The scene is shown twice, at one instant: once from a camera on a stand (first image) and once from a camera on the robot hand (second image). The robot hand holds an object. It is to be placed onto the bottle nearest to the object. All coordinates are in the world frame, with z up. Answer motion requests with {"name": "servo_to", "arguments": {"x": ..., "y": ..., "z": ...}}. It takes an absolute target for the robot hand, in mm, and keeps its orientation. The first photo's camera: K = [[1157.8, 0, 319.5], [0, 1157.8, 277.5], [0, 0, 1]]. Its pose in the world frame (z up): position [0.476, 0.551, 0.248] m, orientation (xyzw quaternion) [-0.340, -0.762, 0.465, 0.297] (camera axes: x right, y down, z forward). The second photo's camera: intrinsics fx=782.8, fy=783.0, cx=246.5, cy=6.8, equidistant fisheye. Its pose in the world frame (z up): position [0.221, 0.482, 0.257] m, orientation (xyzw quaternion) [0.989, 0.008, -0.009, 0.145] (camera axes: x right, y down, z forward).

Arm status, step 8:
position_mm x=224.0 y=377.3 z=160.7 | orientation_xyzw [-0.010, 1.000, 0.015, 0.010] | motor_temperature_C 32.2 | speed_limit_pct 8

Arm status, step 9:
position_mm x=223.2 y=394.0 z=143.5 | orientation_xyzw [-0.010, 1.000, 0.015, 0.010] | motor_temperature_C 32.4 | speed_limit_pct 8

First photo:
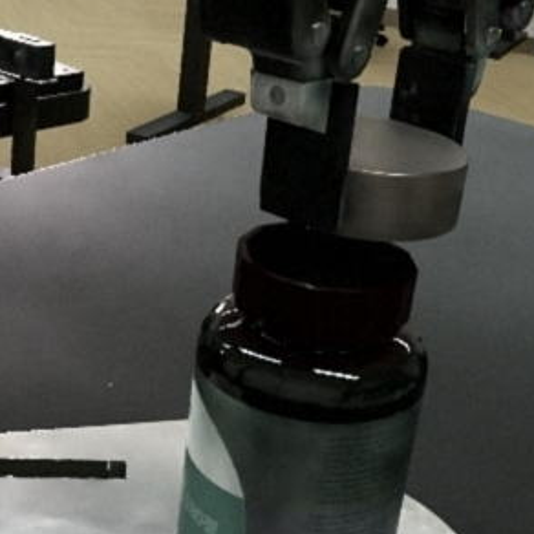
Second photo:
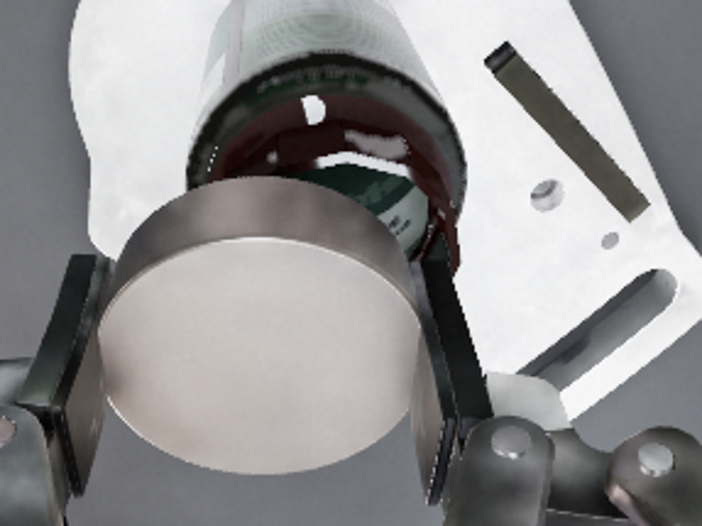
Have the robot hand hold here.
{"name": "servo_to", "arguments": {"x": 223.2, "y": 394.0, "z": 143.5}}
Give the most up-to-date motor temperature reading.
32.4 C
